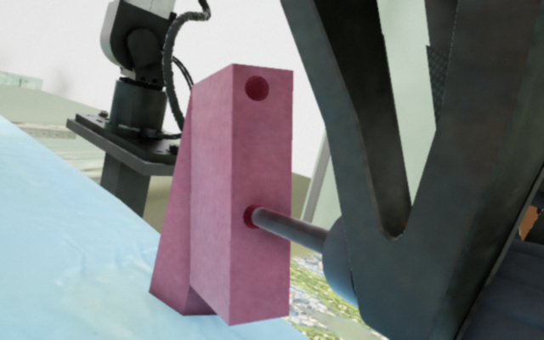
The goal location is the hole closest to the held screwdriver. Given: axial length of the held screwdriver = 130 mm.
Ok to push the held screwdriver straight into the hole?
Yes. It's lined up and straight, so guide it straight in.
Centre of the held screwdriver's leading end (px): (258, 216)
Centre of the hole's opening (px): (255, 216)
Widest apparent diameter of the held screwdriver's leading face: 19 px
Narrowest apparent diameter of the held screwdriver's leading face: 17 px
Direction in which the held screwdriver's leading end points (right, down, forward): [-0.41, -0.06, 0.91]
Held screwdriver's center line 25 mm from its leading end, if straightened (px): (295, 227)
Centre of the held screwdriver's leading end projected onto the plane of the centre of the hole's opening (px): (256, 215)
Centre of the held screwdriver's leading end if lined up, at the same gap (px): (257, 217)
